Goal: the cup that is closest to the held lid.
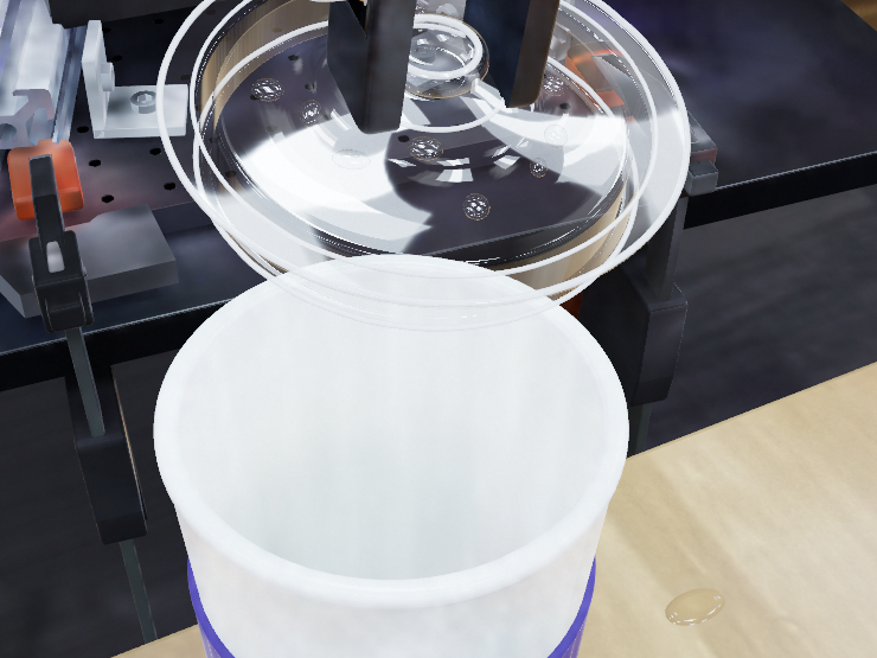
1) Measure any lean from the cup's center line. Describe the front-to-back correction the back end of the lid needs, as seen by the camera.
Leaning away from the camera

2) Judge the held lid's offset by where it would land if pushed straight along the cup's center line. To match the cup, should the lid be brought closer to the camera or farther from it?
Closer

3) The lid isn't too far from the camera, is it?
Yes, it is.

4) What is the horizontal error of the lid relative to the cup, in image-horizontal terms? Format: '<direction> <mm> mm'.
right 4.7 mm

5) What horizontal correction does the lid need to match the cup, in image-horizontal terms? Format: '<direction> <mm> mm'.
left 4.7 mm

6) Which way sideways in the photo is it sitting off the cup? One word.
right

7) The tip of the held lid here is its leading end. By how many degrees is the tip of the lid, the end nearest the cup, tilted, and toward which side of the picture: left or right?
5.5° to the left

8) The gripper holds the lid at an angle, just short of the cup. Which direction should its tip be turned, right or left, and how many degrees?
Right, 5.5 degrees

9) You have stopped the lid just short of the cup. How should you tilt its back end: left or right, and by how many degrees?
Left, 5.5°
